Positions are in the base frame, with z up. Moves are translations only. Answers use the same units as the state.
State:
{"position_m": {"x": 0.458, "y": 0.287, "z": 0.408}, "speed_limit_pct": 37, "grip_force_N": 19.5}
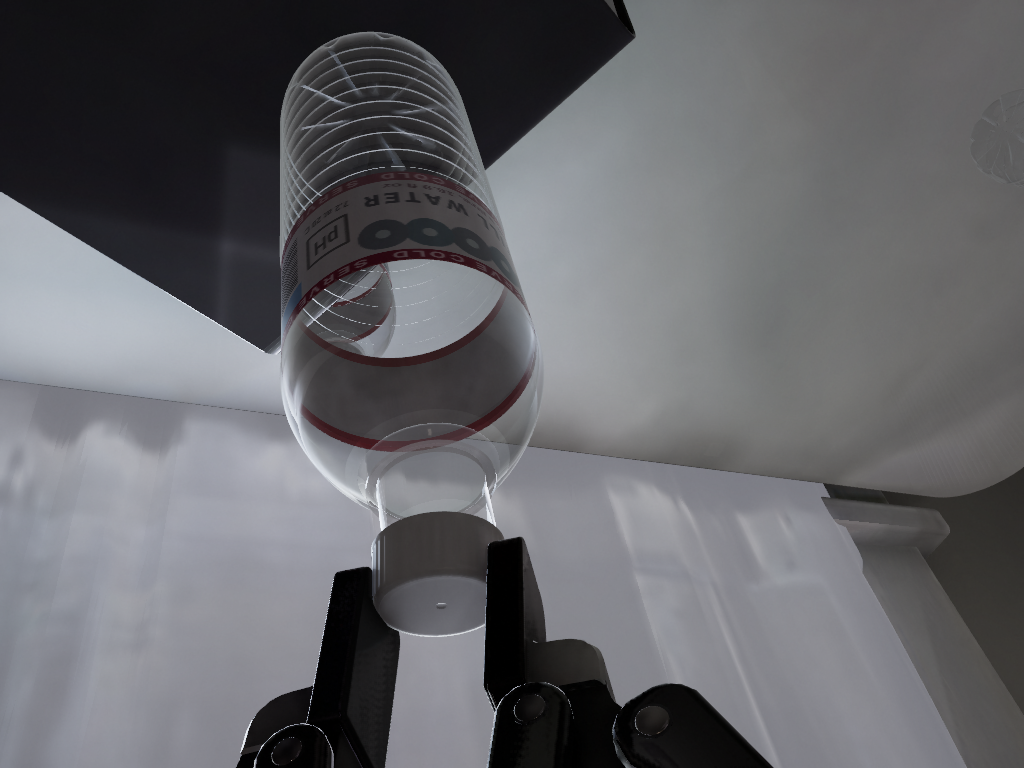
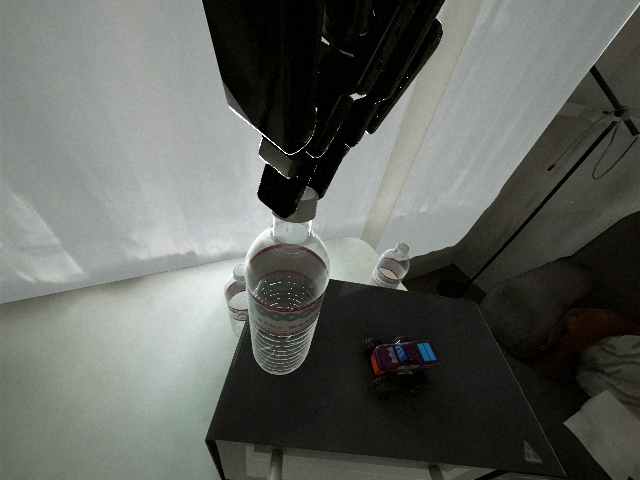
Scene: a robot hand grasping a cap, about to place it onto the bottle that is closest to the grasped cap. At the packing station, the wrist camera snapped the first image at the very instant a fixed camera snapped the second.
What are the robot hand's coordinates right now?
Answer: {"x": 0.458, "y": 0.287, "z": 0.408}
